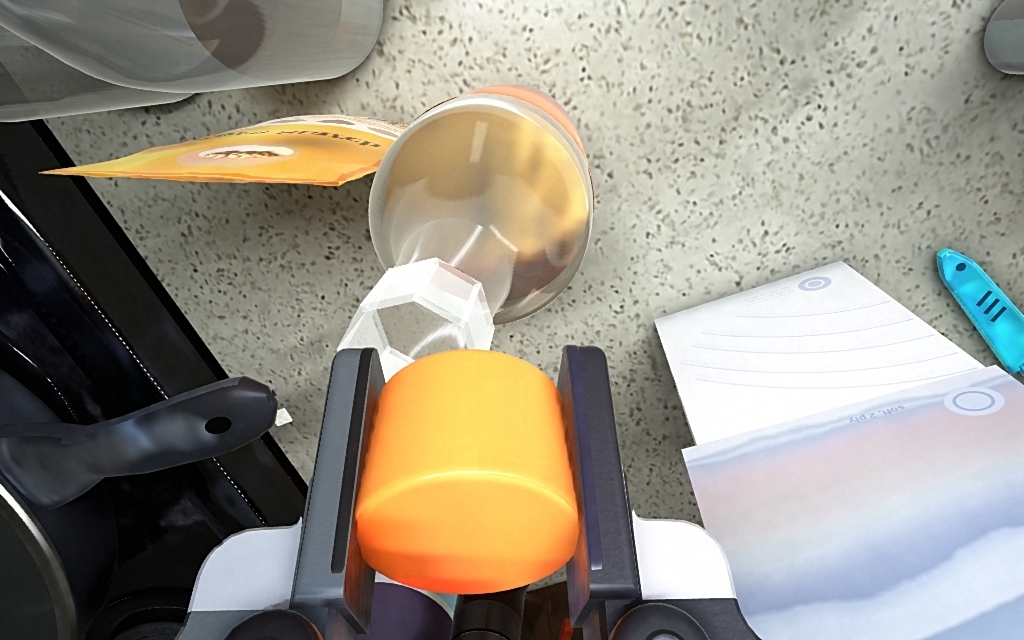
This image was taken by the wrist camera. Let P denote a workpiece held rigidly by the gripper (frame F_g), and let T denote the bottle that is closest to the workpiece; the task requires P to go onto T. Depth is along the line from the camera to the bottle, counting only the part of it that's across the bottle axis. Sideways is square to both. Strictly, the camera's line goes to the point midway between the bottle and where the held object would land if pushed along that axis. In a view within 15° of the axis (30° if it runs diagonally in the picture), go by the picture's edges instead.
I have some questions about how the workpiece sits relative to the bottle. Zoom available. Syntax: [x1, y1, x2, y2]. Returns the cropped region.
[310, 210, 730, 630]
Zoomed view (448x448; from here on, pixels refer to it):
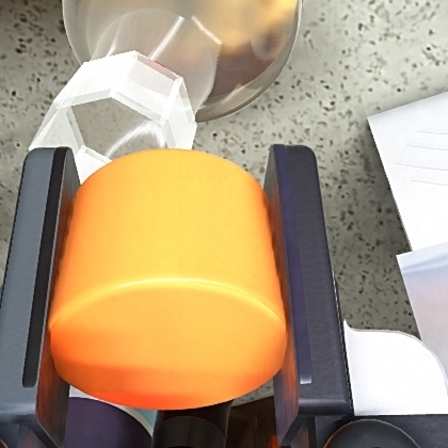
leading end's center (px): [171, 217]
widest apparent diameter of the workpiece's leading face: 201 px
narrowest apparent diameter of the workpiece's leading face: 132 px
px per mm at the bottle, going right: 6.2
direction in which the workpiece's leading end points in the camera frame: [-0.04, -0.65, 0.76]
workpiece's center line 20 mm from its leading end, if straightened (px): [149, 305]
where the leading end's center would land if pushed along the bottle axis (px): [178, 191]
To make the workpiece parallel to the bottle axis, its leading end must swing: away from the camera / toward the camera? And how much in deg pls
away, 14°
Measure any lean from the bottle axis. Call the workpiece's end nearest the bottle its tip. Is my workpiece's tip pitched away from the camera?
No.
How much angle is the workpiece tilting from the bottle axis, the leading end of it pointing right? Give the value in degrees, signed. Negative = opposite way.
-12
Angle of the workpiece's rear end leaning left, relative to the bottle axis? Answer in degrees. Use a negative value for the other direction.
-12
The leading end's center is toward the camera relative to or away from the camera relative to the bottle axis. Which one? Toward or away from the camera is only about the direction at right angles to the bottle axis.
away
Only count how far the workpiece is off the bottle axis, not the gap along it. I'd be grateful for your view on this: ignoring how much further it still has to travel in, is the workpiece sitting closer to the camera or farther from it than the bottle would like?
farther
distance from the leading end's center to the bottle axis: 12.7 mm
